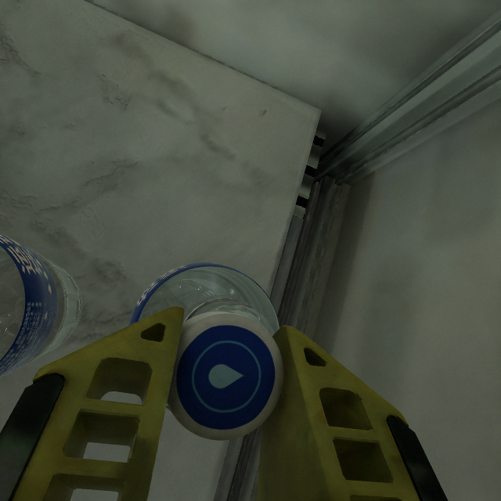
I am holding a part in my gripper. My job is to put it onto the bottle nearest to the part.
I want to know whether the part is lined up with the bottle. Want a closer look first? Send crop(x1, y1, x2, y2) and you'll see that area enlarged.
crop(110, 290, 310, 490)
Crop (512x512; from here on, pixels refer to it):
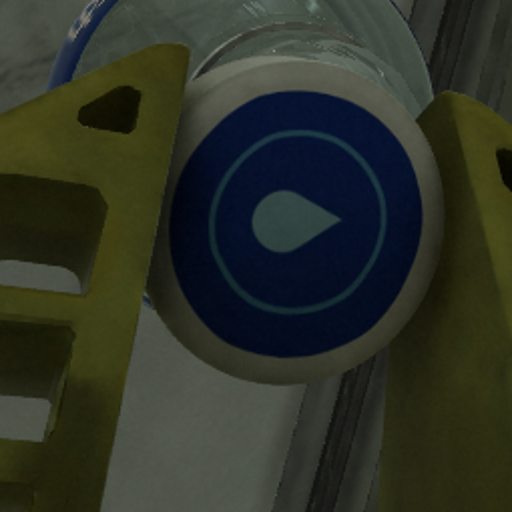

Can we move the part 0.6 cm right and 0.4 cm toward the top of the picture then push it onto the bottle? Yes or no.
Yes. It's already straight, so go ahead.
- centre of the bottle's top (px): [321, 155]
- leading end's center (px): [270, 197]
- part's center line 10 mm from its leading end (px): [288, 212]
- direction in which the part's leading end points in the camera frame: [-0.26, 0.14, 0.95]
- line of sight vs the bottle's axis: 15.0 deg

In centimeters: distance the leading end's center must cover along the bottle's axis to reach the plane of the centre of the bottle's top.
Hard to tell when looking along the axis: about 0 to 1 cm. A side view would settle it.
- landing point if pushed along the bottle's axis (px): [268, 195]
